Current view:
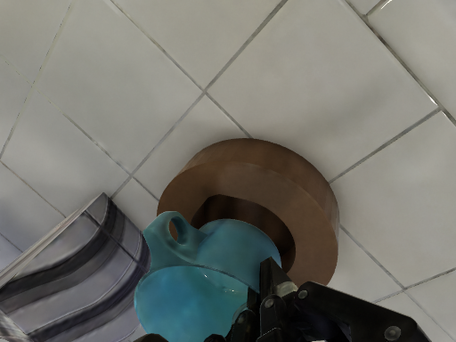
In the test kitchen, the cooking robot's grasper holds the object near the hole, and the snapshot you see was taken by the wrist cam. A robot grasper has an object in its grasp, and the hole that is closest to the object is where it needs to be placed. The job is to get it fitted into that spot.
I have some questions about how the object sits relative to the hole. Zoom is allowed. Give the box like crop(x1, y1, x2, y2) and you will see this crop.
crop(120, 110, 350, 340)
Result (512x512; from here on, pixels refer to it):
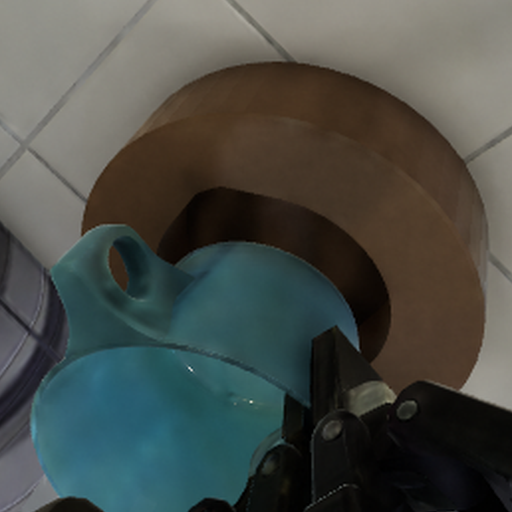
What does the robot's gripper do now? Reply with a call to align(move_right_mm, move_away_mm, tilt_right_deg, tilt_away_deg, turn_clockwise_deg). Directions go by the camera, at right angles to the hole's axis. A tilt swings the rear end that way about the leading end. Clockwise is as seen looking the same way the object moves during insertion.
align(-0.2, -8.0, 0, 1, 0)
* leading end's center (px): [259, 320]
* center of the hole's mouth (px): [267, 298]
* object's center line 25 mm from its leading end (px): [237, 373]
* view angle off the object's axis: 44.6°
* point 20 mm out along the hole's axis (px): [250, 339]
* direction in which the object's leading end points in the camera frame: [0.29, -0.46, 0.84]
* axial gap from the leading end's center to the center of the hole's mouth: 3.0 mm
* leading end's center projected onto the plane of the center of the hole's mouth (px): [261, 314]
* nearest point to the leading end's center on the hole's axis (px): [265, 304]
